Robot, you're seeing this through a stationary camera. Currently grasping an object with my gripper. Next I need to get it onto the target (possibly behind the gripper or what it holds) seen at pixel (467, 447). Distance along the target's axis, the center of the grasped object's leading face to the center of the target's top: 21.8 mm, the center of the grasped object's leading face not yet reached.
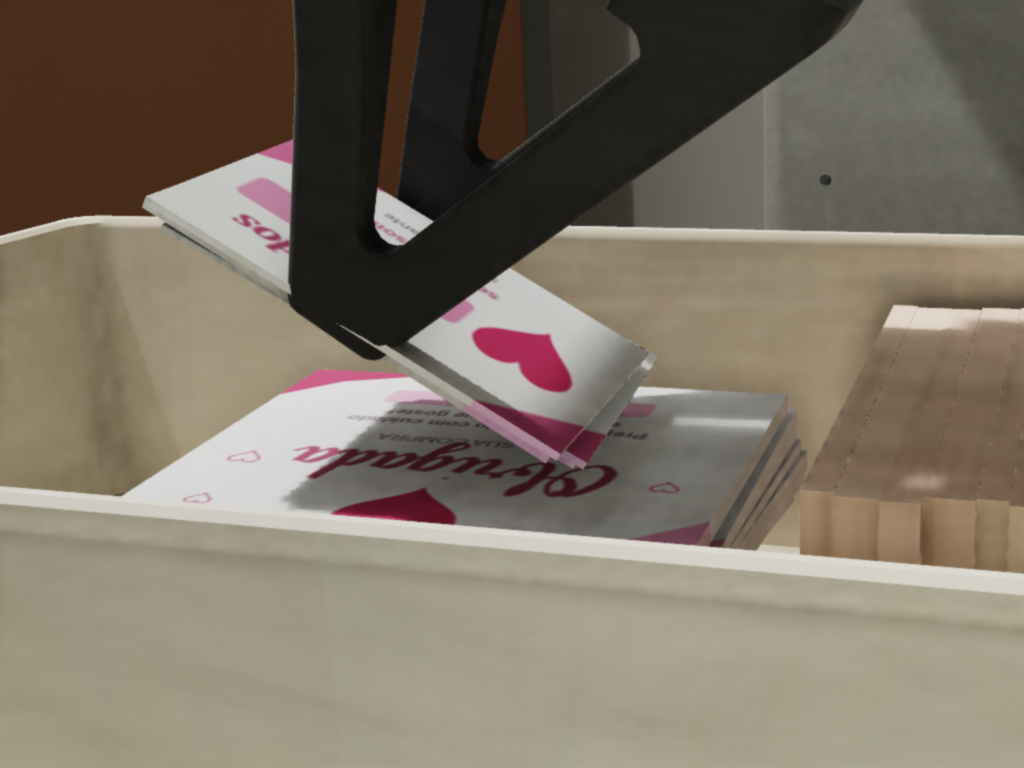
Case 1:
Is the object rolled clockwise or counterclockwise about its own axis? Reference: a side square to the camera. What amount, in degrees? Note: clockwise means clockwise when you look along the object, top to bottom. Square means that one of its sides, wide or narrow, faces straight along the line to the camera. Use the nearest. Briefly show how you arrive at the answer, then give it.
Across its bottom, its midline runs from (233, 183) to (622, 423)
Square to the camera, that would run from (213, 196) to (631, 404)
So it's rolled about 13° clockwise
So: Clockwise, 13 degrees
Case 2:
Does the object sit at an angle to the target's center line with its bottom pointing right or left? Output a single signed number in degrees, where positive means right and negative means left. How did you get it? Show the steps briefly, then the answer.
Bottom at (424, 301)
10 mm back along its center line: (452, 244)
If it were straight, that would be at (420, 233)
The difference has a component of 32.1 px right
At about 7.01 px/mm, that's 32.1 / 7.01 = 4.6 mm
Its top leans asin(4.6 / 10) = 27° that way, so its bottom points left
So: -27
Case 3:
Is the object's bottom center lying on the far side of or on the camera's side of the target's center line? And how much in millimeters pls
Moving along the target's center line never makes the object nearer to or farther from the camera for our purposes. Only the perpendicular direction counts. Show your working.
Bottom at (424, 301), target at (467, 447)
Gap along the axis ≈ 21.8 mm
Pushed straight on, it lands at (434, 443)
Its miss has a component of 6.6 px away from the camera
Scale that way ≈ 2.21 px/mm
Offset = 6.6 / 2.21 = 3.0 mm
So: Far side, 3.0 mm
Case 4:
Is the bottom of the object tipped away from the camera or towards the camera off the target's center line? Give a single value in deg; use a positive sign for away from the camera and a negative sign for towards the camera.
13
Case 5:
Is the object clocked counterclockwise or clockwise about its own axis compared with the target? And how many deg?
0 degrees
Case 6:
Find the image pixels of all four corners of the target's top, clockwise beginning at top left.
(93, 512), (318, 366), (790, 391), (685, 566)
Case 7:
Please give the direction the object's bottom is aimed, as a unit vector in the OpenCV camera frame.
[-0.43, 0.80, 0.43]
